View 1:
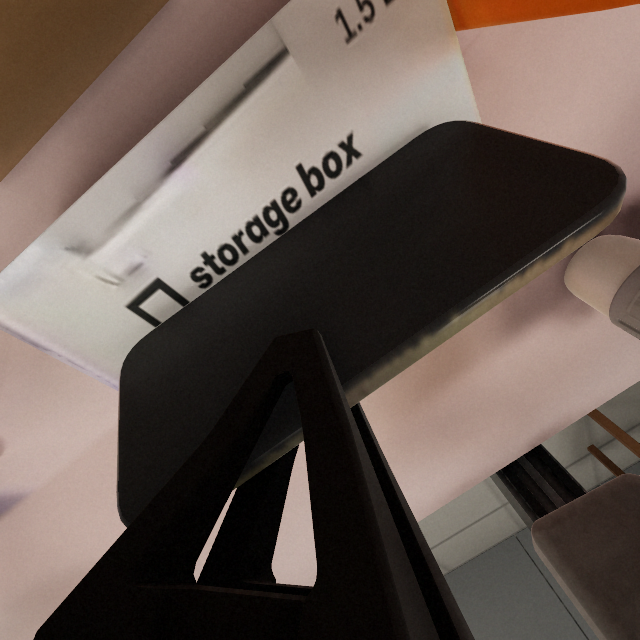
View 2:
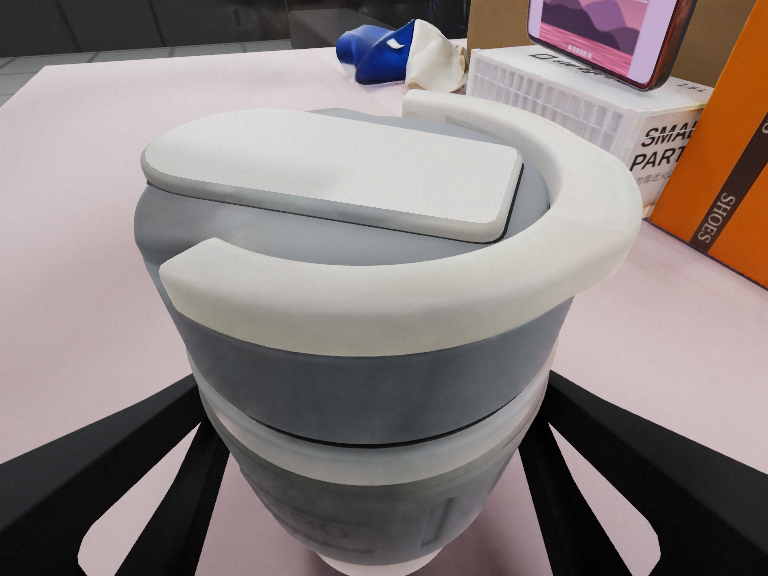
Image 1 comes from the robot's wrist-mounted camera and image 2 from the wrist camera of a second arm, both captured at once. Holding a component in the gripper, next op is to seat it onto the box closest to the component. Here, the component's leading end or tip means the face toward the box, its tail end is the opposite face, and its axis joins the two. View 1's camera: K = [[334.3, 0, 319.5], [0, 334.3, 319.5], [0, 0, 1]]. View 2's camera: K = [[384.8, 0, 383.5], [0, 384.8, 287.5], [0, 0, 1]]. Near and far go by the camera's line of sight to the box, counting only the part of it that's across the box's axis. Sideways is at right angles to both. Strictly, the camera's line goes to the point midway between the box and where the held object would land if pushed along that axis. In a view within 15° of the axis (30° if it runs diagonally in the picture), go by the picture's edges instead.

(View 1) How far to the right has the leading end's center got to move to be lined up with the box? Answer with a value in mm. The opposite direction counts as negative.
-8.6
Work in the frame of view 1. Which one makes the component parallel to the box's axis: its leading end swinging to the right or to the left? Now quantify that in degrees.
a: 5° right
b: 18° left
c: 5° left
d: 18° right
a
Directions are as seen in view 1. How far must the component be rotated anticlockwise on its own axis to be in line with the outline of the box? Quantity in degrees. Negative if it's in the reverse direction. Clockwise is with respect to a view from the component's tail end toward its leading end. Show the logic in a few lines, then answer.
Across its leading end, its midline runs from [146, 344] to [427, 138]
Matched to the box, that would run from [157, 351] to [424, 124]
So it's rolled about 5° clockwise
So: 5
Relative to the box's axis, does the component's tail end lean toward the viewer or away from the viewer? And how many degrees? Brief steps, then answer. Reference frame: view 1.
If it were straight, the component would be seen about 23° from end-on
It's seen about 32° from end-on
Its tail end leans 32 - 23 = 9° away from the viewer, so its leading end points toward the viewer
So: 9° away
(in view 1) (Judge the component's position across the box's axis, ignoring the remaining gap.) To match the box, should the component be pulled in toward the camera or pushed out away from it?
Pulled in
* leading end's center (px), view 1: [284, 243]
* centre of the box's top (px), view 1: [255, 230]
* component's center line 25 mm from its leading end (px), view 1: [306, 274]
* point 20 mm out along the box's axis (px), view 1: [261, 247]
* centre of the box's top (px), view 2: [583, 68]
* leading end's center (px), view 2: [582, 62]
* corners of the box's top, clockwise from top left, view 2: [471, 50], [550, 43], [744, 95], [639, 112]
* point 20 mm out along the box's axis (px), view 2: [591, 41]
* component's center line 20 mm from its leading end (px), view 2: [587, 35]
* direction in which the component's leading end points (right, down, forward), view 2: [0.16, 0.66, 0.73]
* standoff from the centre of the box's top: 6.6 mm
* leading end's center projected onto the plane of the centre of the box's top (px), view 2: [579, 71]
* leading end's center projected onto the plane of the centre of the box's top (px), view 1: [281, 238]
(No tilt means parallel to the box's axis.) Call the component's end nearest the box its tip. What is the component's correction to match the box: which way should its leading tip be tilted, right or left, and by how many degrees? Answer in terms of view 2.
Left, 5 degrees
